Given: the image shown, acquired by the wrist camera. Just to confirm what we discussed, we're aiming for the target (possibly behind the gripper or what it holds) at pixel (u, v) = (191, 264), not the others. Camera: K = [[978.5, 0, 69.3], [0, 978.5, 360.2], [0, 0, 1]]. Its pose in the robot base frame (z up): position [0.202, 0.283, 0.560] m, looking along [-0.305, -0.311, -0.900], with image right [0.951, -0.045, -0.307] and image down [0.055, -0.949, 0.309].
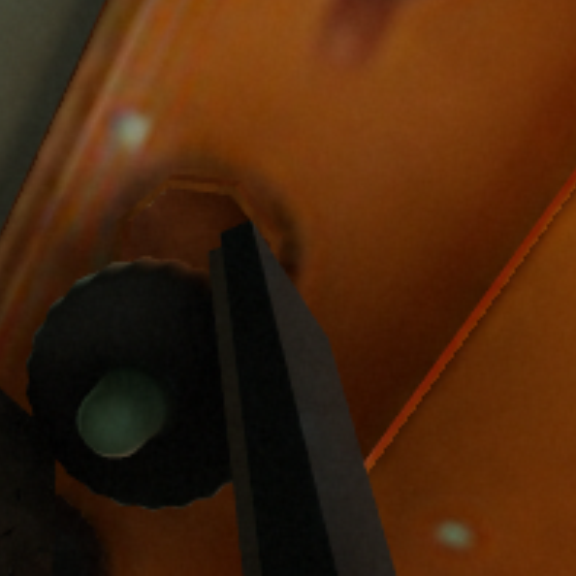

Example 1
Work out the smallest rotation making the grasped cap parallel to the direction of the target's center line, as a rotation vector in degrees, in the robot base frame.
[3, 2, 0]

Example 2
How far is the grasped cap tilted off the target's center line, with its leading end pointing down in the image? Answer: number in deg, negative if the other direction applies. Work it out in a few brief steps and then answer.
Leading end at (157, 376)
20 mm back along its center line: (116, 418)
If it were straight, that would be at (122, 427)
The difference has a component of 8.0 px up in the image
At about 7.24 px/mm, that's 8.0 / 7.24 = 1.1 mm
Its rear end leans asin(1.1 / 20) = 3° that way, so its leading end points down in the image
Final answer: 3

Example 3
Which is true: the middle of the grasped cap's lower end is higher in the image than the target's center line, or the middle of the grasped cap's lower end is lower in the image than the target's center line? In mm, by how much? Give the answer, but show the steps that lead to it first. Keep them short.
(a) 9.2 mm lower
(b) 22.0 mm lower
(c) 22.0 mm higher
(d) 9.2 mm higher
Leading end at (157, 376), target at (191, 264)
Gap along the axis ≈ 33.2 mm
Pushed straight on, it lands at (200, 315)
Its miss has a component of 50.6 px down in the image
Scale that way ≈ 5.53 px/mm
Offset = 50.6 / 5.53 = 9.2 mm
Final answer: a

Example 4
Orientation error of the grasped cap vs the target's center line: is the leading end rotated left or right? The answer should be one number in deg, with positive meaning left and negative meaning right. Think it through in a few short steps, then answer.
Leading end at (157, 376)
20 mm back along its center line: (116, 418)
If it were straight, that would be at (122, 427)
The difference has a component of 6.5 px left
At about 7.62 px/mm, that's 6.5 / 7.62 = 0.9 mm
Its rear end leans asin(0.9 / 20) = 3° that way, so its leading end points right
Final answer: -3

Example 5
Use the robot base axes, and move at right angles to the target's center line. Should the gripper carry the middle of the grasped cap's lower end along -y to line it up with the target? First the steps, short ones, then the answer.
Move right ≈ -1.9 mm, along [1.00, -0.05, 0.00]
Move down in the image ≈ -9.2 mm, along [-0.05, -1.00, 0.00]
y: -1.9 × -0.05 + -9.2 × -1.0 = 9.3 mm
Final answer: no

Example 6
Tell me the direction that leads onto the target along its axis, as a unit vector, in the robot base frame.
[0.00, 0.00, -1.00]

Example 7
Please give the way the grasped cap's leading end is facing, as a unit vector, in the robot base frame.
[0.04, -0.06, -1.00]
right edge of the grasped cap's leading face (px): (281, 391)
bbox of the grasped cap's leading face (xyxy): [44, 254, 282, 491]
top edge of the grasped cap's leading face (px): (163, 254)
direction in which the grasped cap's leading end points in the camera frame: [0.35, -0.25, 0.90]
